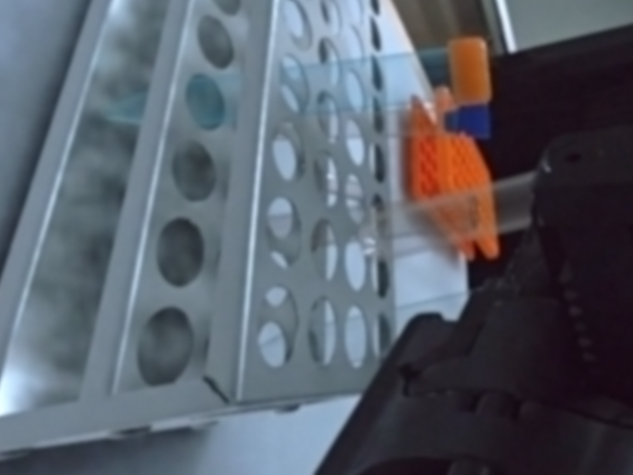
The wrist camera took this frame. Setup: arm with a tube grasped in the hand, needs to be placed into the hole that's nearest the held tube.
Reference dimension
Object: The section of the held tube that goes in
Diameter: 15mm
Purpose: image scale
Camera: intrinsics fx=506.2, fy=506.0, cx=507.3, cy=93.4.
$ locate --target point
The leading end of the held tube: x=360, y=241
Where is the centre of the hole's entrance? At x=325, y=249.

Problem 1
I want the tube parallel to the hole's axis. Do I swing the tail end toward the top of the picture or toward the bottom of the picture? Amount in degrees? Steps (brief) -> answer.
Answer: Leading end at x=360, y=241
50 mm back along its center line: x=515, y=203
If it were straight, that would be at x=518, y=212
The difference has a component of 9.3 px toward the top of the picture
At about 3.41 px/mm, that's 9.3 / 3.41 = 2.7 mm
Its tail end leans asin(2.7 / 50) = 3° that way, so its leading end points toward the bottom of the picture
So: Down, 3 degrees

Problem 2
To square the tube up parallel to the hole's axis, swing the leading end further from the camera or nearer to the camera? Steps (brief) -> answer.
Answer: If it were straight, the tube would be seen about 68° from end-on
It's seen about 63° from end-on
Its tail end leans 68 - 63 = 5° nearer to the camera, so its leading end points further from the camera
So: Nearer
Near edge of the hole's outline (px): x=310, y=251
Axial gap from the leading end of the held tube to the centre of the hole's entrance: 10.7 mm
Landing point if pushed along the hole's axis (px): x=327, y=247
